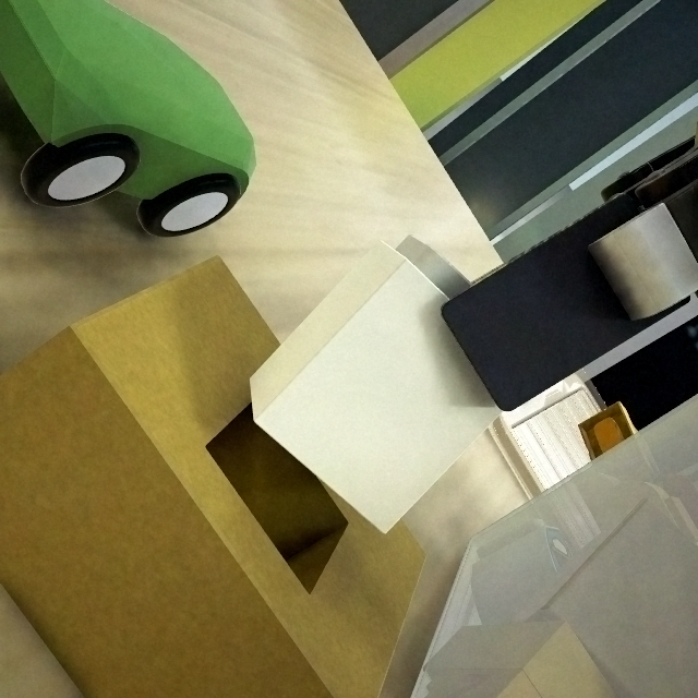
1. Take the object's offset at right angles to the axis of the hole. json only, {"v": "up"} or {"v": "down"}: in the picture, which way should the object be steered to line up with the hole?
{"v": "down"}
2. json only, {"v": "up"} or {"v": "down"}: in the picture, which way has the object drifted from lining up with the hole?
{"v": "up"}
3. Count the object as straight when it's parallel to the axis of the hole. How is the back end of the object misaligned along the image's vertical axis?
Tilted up
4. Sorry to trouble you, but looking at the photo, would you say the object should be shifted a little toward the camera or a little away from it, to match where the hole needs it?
away
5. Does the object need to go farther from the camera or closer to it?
Farther from the camera, by 1.2 mm.
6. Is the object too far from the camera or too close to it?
Too close to the camera, by 1.2 mm.
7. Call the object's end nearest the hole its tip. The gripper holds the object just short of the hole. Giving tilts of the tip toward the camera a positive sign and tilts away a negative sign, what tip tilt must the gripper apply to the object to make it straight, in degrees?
-13°
